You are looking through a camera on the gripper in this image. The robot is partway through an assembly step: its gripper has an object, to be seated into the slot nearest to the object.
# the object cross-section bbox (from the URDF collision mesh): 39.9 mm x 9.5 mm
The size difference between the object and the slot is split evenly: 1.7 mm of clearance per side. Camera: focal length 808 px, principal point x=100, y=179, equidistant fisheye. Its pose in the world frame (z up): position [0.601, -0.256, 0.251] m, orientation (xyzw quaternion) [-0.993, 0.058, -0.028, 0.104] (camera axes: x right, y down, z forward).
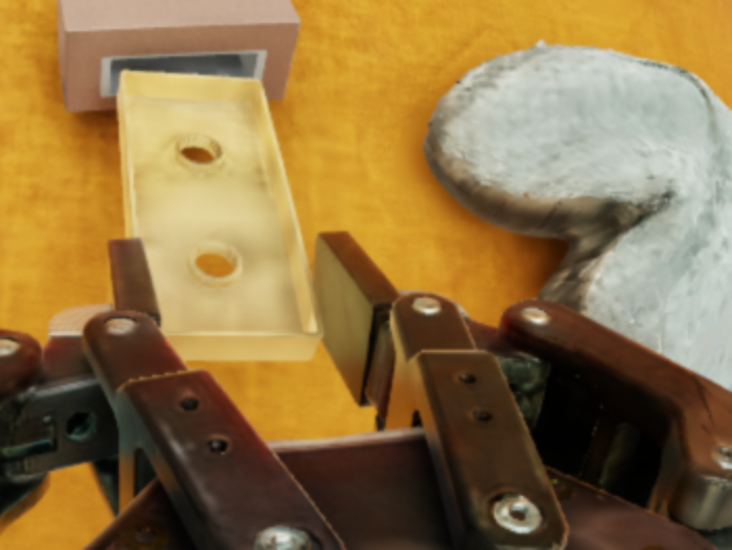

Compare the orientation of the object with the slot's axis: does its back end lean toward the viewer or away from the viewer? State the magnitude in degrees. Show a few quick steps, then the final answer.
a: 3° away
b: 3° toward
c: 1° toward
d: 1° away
Leading end at x=189, y=87
50 mm back along its center line: x=210, y=218
If it were straight, that would be at x=231, y=220
The difference has a component of 7.4 px toward the viewer
At about 2.66 px/mm, that's 7.4 / 2.66 = 2.8 mm
Its back end leans asin(2.8 / 50) = 3° that way, so its leading end points away from the viewer
Final answer: b
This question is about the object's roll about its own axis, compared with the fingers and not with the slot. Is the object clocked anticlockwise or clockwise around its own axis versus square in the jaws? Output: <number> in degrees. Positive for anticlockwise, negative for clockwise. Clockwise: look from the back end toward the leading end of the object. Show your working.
Across its leading end, its midline runs from x=118, y=82 to x=257, y=91
Square in the fingers, that would run from x=118, y=87 to x=258, y=87
So it's rolled about 4° clockwise
Final answer: -4
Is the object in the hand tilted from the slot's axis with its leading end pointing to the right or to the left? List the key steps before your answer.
Leading end at x=189, y=87
50 mm back along its center line: x=210, y=218
If it were straight, that would be at x=231, y=220
The difference has a component of 19.7 px to the left
At about 4.22 px/mm, that's 19.7 / 4.22 = 4.7 mm
Its back end leans asin(4.7 / 50) = 5° that way, so its leading end points to the right
Final answer: right
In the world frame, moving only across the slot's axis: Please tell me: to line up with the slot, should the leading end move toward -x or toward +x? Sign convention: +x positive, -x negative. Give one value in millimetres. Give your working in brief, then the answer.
Move to the right ≈ -0.2 mm, along [0.96, 0.15, 0.24]
Move away from the viewer ≈ 1.7 mm, along [0.28, -0.51, -0.81]
x: -0.2 × 0.96 + 1.7 × 0.28 = 0.3 mm
Final answer: 0.3
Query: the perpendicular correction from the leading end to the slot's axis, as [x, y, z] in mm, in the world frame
[0.3, -0.9, -1.4]
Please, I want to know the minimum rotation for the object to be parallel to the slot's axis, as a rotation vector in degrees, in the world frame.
[2, 3, 5]
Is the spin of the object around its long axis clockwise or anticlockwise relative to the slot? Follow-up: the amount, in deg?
clockwise, 3°
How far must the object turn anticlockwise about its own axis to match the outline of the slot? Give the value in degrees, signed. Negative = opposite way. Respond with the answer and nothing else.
3
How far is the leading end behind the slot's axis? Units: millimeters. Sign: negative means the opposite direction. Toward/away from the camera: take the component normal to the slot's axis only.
-1.7
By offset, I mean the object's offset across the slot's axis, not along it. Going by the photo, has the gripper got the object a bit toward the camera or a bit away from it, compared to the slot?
A bit toward the camera, 1.7 mm.
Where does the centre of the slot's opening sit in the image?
x=184, y=73
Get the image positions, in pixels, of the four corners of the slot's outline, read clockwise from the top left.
x=110, y=59, x=258, y=52, x=252, y=86, x=109, y=94
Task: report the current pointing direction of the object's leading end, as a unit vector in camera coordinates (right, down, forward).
[-0.02, -0.70, 0.71]
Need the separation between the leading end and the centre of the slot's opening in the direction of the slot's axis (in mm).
8.3 mm
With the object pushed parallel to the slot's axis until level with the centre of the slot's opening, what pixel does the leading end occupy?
x=183, y=68
